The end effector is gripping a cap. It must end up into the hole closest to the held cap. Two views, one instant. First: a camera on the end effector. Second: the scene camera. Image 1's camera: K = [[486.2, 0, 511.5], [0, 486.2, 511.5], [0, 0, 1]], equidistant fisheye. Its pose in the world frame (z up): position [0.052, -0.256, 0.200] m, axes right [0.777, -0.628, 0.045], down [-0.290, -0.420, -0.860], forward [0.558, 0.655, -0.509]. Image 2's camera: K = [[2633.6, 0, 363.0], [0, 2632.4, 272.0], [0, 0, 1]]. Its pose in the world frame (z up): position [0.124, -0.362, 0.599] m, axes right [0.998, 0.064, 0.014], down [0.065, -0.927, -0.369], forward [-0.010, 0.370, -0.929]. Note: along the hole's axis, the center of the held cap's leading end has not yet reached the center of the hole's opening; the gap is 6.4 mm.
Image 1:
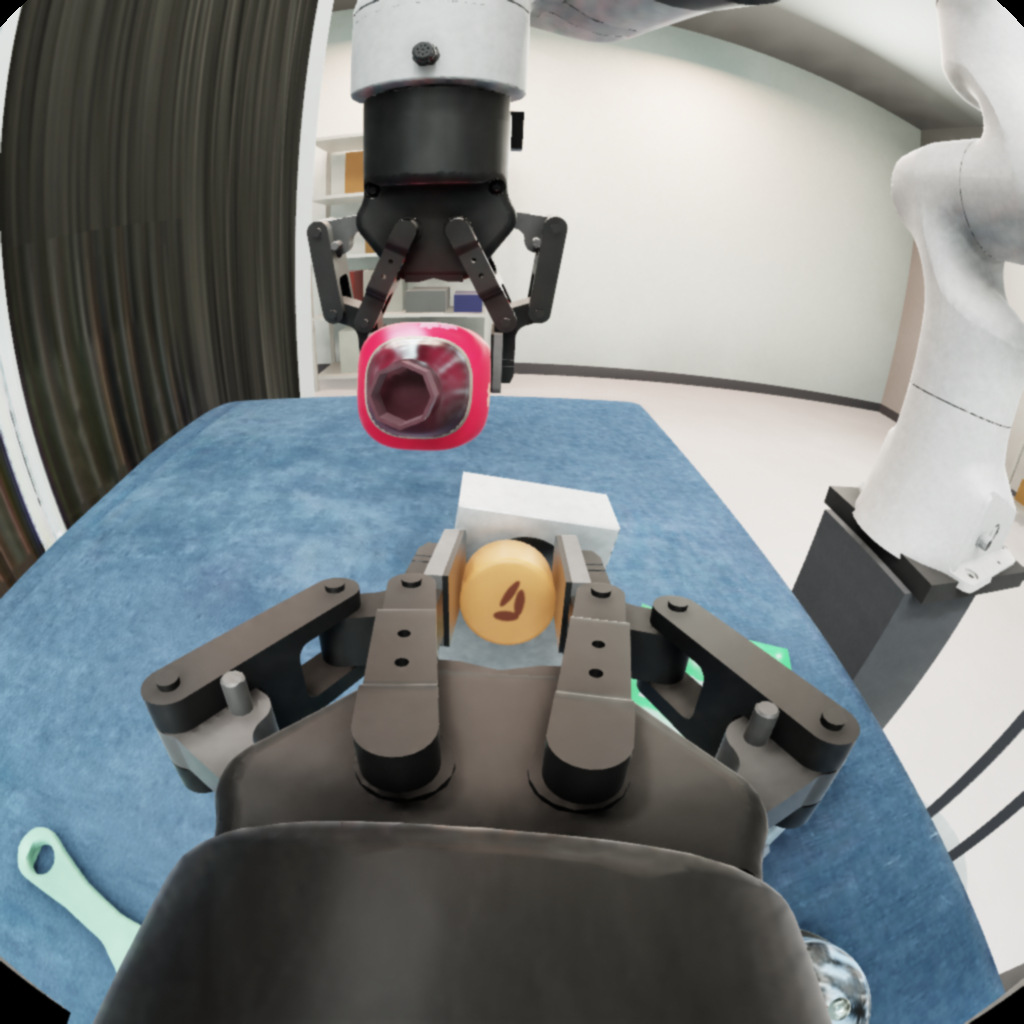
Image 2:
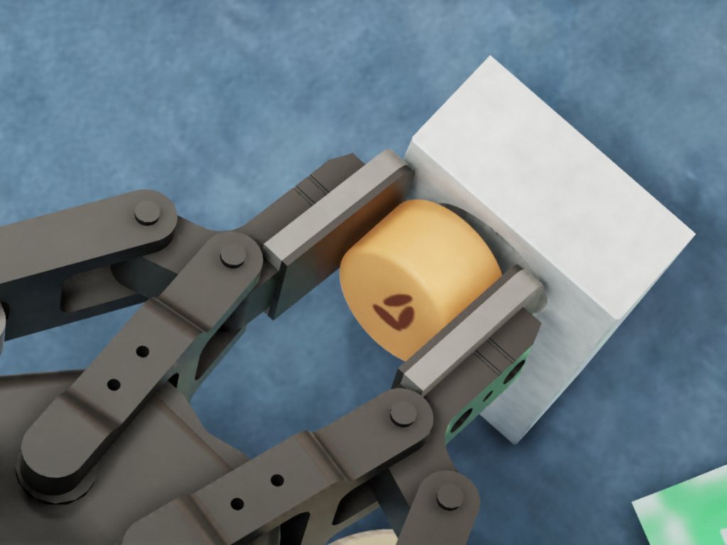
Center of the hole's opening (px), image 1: [523, 574]
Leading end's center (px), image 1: [507, 581]
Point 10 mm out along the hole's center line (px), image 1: [524, 592]
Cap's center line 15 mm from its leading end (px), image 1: [508, 601]
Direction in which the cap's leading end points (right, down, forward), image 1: [-0.02, -0.26, 0.97]
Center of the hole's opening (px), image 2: [488, 258]
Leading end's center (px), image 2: [447, 260]
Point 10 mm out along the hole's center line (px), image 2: [456, 292]
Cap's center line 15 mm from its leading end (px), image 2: [401, 301]
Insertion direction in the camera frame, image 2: [0.66, -0.70, 0.29]
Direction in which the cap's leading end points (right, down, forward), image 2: [0.64, -0.56, 0.52]
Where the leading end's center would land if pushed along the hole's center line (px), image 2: [467, 238]
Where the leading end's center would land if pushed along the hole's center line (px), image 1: [507, 570]
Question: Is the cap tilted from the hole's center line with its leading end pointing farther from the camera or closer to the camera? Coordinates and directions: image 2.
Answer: Farther
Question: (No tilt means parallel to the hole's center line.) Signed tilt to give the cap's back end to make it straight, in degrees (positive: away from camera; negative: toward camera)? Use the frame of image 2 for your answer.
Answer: +15°
